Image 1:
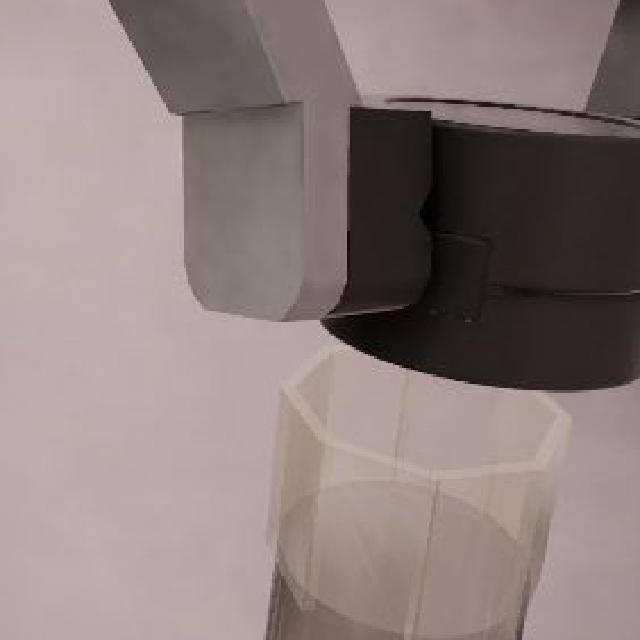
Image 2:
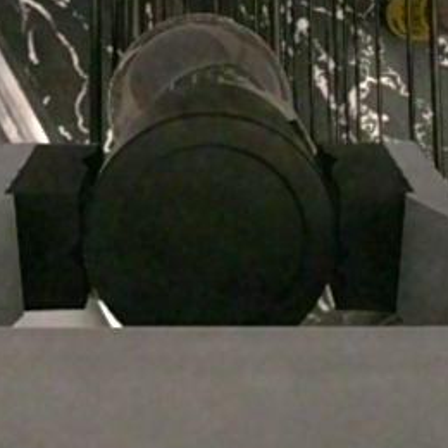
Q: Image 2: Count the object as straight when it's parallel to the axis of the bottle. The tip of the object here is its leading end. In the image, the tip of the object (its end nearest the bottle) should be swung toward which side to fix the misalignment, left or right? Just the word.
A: left
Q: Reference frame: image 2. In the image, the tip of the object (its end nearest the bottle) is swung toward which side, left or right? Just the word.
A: right
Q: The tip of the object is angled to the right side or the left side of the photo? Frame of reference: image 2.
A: It is angled to the right side.
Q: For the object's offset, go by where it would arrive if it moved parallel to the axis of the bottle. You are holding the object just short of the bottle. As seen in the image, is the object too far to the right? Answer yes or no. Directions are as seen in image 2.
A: No
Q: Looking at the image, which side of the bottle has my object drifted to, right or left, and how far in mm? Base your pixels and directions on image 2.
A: Left, 6.2 mm
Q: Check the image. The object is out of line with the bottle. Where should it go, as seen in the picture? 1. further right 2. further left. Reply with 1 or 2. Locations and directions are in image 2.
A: 1
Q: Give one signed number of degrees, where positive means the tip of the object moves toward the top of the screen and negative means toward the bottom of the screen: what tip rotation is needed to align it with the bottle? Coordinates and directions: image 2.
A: -6.1
